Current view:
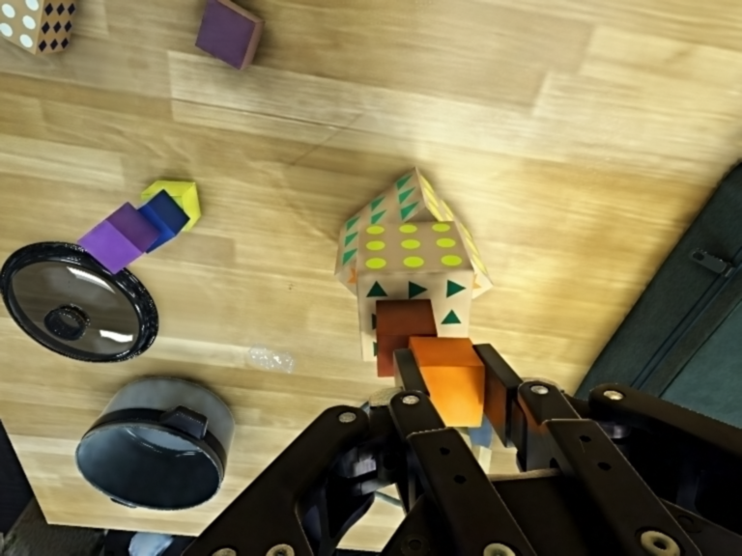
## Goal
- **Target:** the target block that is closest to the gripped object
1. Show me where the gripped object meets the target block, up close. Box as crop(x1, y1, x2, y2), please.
crop(320, 290, 530, 500)
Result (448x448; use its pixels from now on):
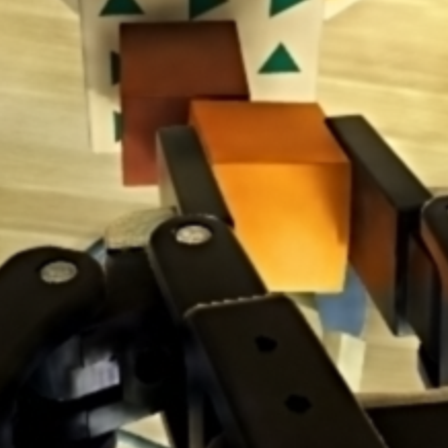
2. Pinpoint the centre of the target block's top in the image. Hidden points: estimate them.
(184, 142)
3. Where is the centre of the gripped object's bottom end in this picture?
(248, 159)
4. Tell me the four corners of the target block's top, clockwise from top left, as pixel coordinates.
(119, 97), (251, 94), (245, 185), (122, 188)
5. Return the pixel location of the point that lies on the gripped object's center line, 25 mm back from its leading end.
(278, 228)
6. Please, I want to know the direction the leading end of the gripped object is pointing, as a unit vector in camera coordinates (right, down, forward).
[-0.06, -0.28, 0.96]
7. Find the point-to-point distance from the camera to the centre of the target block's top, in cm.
18.7 cm
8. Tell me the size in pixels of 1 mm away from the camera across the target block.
3.7
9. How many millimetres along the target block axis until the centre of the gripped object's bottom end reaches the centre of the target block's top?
4.9 mm
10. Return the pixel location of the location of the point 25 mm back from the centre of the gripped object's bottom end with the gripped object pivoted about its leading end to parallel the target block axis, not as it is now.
(266, 260)
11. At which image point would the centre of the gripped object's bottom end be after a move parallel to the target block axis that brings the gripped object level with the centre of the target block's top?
(245, 142)
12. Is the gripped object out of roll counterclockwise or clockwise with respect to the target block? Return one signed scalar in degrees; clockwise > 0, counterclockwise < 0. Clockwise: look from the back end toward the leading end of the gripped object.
5
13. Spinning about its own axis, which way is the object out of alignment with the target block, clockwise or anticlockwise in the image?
It's out clockwise.
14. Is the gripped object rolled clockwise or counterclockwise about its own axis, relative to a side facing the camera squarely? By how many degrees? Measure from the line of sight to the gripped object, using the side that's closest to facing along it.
Clockwise, 26°
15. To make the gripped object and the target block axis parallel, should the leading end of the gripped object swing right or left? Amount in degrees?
Right, 6°
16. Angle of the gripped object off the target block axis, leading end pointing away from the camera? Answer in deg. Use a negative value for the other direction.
16
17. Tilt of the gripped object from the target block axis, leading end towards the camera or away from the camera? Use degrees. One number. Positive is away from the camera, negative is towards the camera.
16
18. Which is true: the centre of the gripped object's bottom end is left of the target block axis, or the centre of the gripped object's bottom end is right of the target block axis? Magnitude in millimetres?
Right, 12.2 mm
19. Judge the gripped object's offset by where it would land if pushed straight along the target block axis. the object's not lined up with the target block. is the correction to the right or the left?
to the left
